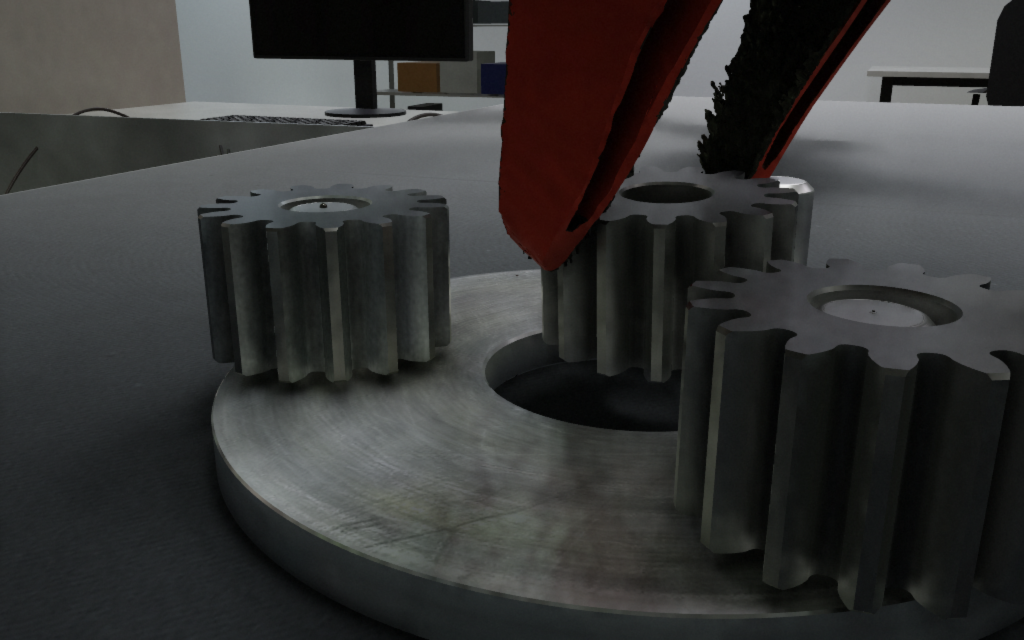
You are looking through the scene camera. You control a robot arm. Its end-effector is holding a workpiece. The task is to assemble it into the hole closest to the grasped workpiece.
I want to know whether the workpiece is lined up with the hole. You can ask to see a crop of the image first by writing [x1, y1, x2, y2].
[454, 60, 1024, 630]
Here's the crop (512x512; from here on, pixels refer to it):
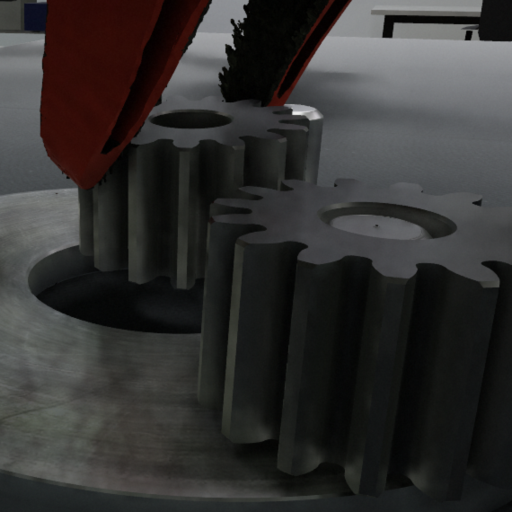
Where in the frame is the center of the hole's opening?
(160,276)
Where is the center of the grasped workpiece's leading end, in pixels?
(187,245)
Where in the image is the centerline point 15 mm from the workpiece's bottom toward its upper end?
(189,171)
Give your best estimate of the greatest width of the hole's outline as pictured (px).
271
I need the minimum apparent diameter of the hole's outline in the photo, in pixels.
96
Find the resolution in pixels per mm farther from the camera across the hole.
1.9
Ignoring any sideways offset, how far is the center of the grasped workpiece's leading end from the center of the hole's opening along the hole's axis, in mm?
4.2 mm
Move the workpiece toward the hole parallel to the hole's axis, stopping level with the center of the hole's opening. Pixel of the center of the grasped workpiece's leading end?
(186,265)
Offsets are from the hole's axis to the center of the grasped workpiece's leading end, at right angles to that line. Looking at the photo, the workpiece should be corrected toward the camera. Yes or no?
Yes
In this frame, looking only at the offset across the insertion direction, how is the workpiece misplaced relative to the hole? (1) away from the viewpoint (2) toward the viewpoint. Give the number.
1
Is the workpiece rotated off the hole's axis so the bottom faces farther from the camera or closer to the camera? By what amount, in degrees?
4° farther
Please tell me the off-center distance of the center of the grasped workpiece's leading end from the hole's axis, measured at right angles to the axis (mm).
8.6
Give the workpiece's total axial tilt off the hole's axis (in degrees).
4
